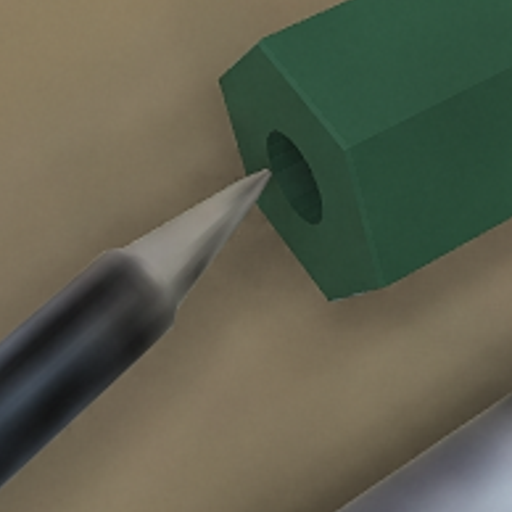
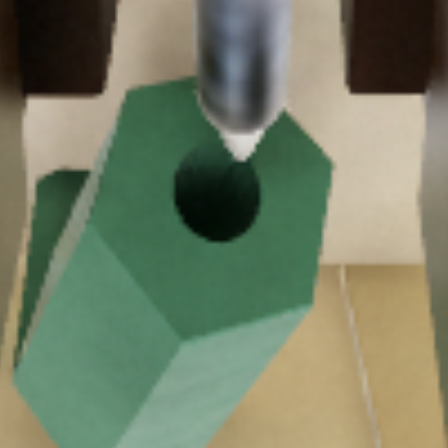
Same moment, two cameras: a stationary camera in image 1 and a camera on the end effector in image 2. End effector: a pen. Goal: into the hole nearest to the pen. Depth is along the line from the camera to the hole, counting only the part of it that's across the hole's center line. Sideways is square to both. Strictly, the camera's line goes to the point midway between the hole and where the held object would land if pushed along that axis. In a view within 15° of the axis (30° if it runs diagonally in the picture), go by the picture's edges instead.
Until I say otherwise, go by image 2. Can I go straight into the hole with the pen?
No. Swing the pen's rear end 12 deg right and 11 deg farther from the camera, pivoting on its leading end. Shift the pen 4.9 mm closer to the camera. Then guide it straight in.
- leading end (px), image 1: (268, 172)
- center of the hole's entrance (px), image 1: (294, 177)
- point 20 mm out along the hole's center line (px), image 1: (134, 257)
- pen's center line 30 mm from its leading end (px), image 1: (72, 349)
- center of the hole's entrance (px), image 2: (217, 191)
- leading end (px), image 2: (241, 156)
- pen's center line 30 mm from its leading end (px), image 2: (242, 49)
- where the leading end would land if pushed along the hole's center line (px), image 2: (239, 160)
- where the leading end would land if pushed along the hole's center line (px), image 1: (275, 169)
